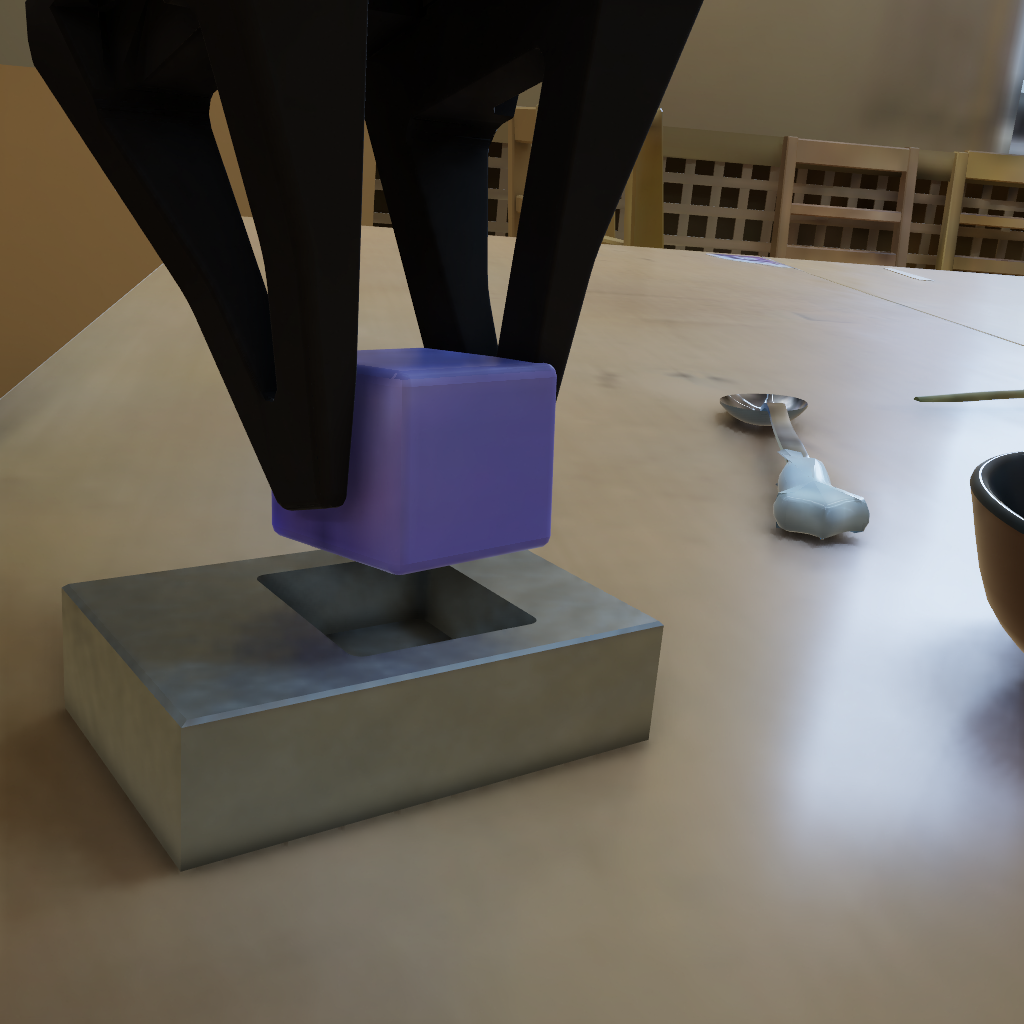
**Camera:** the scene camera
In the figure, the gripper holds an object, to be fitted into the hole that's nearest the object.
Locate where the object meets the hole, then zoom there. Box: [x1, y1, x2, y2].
[90, 280, 670, 860]
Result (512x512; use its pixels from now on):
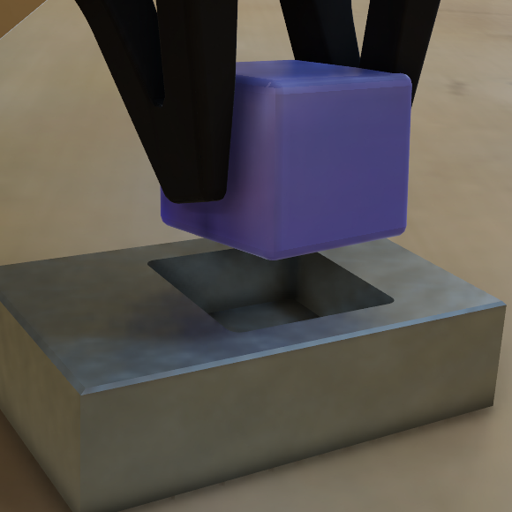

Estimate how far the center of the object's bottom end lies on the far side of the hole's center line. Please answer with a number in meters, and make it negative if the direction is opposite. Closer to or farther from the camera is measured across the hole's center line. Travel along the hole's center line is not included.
0.0006

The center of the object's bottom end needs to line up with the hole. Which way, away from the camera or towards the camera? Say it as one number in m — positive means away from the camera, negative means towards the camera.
-0.0006

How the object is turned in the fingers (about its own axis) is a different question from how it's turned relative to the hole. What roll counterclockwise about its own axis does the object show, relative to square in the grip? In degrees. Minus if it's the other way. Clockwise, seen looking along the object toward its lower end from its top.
7.5

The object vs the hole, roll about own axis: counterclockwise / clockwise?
counterclockwise

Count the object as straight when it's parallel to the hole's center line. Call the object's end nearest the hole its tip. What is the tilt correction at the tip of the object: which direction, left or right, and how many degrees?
Left, 2.8°

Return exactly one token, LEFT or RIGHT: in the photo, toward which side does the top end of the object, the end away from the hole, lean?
LEFT
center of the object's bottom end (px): (282, 230)
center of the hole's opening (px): (268, 281)
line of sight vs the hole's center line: 68.2°
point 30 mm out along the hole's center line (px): (279, 102)
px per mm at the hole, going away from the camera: 2.3
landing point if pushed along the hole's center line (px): (279, 280)
